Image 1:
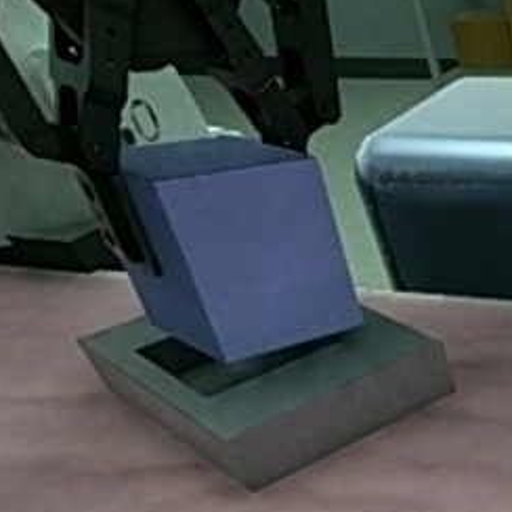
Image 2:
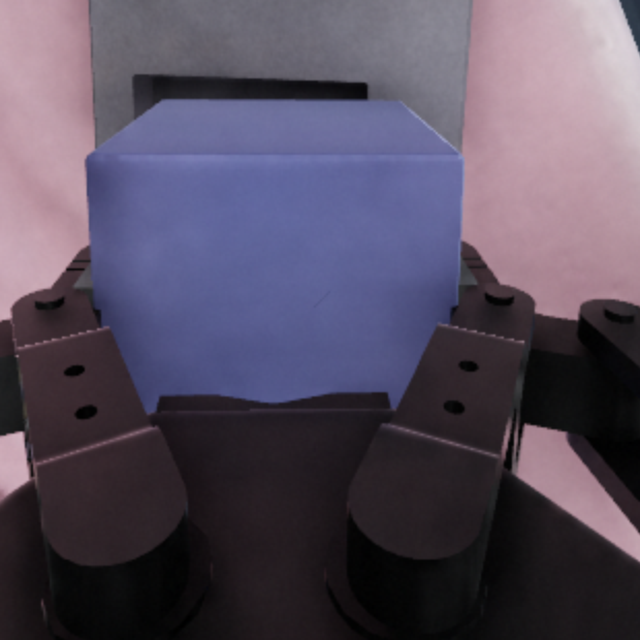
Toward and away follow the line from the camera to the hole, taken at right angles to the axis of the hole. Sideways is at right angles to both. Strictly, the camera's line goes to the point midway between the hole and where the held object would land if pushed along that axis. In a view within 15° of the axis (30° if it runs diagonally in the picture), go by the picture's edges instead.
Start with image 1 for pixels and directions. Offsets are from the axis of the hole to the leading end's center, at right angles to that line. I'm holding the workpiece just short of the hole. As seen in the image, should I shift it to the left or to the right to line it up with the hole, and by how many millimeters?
To the left, 11.7 mm
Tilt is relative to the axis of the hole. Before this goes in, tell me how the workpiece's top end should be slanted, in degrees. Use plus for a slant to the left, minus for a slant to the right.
+6°
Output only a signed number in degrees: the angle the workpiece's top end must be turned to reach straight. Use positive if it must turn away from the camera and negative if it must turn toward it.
-4
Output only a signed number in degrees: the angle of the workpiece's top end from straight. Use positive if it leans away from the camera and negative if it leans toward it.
4
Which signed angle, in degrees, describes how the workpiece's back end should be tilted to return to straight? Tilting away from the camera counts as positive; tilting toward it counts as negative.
-4°
